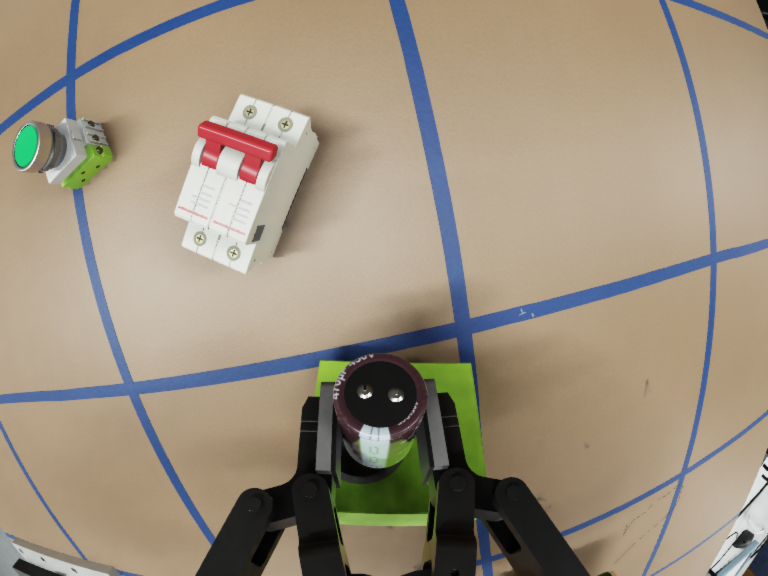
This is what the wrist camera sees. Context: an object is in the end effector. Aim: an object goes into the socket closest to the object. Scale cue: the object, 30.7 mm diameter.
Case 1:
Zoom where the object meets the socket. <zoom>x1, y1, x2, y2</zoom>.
<zoom>250, 330, 480, 560</zoom>
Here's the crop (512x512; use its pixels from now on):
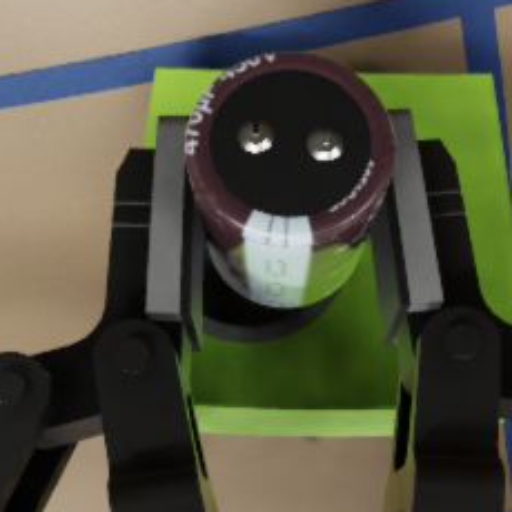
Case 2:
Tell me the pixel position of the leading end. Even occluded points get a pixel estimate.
[285, 235]
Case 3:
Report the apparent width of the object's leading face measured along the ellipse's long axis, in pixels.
154
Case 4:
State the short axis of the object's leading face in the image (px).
143
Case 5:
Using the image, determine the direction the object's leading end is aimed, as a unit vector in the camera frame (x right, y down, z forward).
[-0.03, 0.63, 0.78]
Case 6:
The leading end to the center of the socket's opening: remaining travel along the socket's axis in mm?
11.9 mm
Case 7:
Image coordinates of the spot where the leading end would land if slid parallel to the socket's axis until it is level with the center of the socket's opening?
[284, 256]
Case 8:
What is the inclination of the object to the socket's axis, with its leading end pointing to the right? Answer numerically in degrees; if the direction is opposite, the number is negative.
-0.3
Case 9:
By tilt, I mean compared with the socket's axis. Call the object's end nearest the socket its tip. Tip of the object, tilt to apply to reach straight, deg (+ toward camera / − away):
6.7°
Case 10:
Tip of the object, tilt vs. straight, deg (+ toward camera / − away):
-6.7°
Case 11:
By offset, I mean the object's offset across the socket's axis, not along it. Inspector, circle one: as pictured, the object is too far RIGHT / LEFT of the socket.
Right
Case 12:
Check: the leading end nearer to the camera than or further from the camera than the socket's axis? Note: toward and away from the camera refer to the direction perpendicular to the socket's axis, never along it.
Nearer
